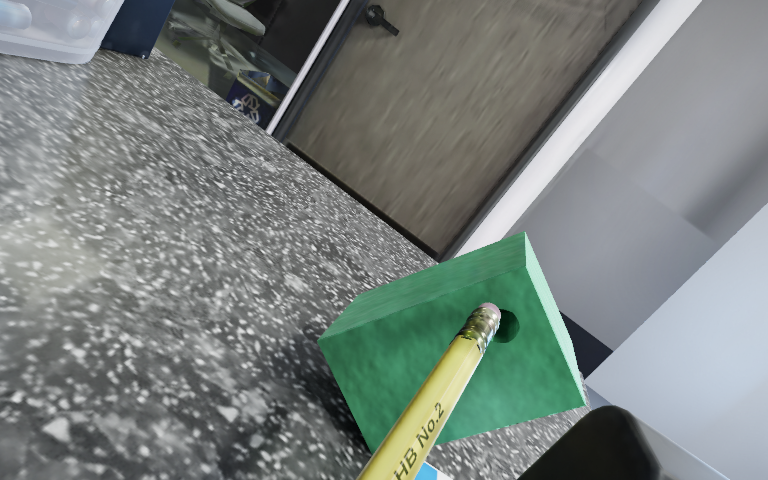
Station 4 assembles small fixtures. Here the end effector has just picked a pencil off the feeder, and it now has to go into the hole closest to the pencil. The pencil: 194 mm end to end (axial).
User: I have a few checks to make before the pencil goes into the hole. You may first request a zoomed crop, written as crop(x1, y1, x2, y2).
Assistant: crop(400, 210, 560, 370)
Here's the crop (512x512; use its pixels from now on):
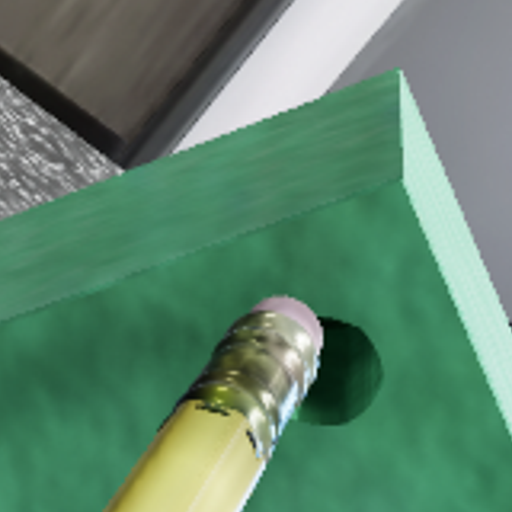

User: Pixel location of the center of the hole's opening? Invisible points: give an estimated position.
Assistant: [321, 371]

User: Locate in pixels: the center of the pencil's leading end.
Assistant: [286, 328]

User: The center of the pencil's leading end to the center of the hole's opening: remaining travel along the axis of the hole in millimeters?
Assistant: 4 mm

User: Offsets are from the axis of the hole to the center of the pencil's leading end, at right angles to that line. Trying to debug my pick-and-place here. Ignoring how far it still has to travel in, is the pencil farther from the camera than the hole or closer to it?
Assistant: Closer

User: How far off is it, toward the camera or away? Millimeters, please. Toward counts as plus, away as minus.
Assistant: +5 mm

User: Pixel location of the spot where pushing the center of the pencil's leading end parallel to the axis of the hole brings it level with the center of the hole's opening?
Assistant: [289, 310]

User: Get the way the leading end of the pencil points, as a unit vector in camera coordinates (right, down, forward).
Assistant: [0.44, -0.30, 0.85]

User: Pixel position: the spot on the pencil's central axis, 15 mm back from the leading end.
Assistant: [231, 415]

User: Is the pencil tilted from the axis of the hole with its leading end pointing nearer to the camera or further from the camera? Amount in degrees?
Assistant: 6.1° nearer

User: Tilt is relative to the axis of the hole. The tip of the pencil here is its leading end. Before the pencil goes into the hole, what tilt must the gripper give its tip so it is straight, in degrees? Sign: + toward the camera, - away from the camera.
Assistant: -6.1°
